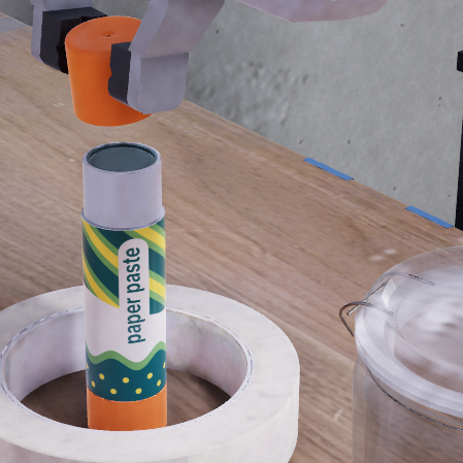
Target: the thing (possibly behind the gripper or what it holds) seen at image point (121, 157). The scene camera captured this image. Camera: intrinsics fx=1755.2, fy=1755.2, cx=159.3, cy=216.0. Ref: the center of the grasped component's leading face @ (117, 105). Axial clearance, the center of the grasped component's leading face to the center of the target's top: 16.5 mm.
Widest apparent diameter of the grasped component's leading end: 87 px
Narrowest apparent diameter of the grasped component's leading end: 40 px
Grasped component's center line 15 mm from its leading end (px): (111, 61)
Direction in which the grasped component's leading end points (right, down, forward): [0.10, 0.85, 0.52]
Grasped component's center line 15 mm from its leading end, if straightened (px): (116, 59)
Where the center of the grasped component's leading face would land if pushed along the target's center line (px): (118, 155)
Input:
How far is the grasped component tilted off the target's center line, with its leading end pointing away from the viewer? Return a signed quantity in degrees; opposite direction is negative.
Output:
5
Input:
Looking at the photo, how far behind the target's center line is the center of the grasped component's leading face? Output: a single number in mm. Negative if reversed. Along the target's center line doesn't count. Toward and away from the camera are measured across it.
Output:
1.6
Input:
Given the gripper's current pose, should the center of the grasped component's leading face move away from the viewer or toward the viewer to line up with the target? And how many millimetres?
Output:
1.6 mm toward
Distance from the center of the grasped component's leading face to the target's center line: 1.9 mm
